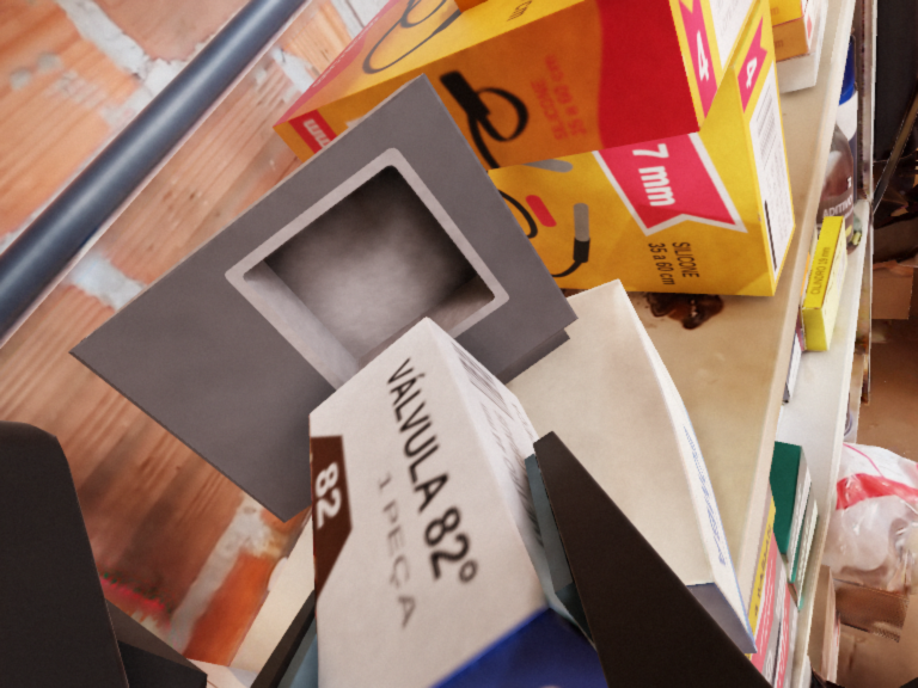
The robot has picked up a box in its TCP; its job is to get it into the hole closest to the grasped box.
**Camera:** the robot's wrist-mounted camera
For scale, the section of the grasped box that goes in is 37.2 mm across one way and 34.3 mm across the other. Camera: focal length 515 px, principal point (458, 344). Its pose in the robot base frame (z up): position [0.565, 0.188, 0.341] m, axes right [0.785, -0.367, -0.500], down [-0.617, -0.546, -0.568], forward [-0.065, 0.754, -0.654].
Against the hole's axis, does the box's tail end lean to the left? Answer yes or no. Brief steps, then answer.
Leading end at (417, 405)
50 mm back along its center line: (470, 588)
If it were straight, that would be at (452, 574)
The difference has a component of 15.8 px to the right
At about 6.52 px/mm, that's 15.8 / 6.52 = 2.4 mm
Its tail end leans asin(2.4 / 50) = 3° that way, so its leading end points to the left
Final answer: no
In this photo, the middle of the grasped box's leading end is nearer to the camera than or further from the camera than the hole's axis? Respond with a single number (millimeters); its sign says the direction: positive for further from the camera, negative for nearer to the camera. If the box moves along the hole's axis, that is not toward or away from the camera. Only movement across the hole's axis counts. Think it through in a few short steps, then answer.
Leading end at (417, 405), hole at (375, 287)
Gap along the axis ≈ 6.5 mm
Pushed straight in, it lands at (414, 391)
Its miss has a component of 109.0 px further from the camera
Scale that way ≈ 3.84 px/mm
Offset = 109.0 / 3.84 = 28.4 mm
Final answer: 28.4
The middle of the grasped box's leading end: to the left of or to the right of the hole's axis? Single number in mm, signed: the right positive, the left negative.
5.1
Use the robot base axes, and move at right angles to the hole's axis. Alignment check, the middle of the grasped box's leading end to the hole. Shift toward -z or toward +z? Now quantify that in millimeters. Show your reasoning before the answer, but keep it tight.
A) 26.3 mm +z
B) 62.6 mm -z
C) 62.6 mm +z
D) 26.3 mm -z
Move to the right ≈ -5.1 mm, along [0.86, -0.18, -0.47]
Move further from the camera ≈ -28.4 mm, along [-0.50, -0.20, -0.84]
z: -5.1 × -0.47 + -28.4 × -0.84 = 26.3 mm
Final answer: A
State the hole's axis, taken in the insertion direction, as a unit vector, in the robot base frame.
[0.05, 0.96, -0.27]
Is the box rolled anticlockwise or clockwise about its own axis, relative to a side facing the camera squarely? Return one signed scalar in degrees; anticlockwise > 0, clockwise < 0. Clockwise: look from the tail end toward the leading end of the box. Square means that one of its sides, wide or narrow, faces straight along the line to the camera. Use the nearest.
28
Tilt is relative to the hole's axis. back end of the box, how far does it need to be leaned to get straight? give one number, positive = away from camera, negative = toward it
-5°
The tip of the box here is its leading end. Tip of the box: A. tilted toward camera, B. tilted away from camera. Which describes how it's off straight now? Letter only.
A
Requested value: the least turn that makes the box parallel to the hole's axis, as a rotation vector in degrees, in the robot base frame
[-6, 0, 0]
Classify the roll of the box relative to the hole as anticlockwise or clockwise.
anticlockwise
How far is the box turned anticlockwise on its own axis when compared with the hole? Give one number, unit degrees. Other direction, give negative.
5
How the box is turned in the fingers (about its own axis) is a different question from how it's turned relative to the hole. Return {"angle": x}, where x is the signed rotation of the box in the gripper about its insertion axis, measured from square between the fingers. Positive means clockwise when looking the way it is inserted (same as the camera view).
{"angle": -5}
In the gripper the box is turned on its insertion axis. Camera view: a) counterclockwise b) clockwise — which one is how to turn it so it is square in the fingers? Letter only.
b
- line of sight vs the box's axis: 36°
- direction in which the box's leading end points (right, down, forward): [-0.23, -0.47, 0.85]
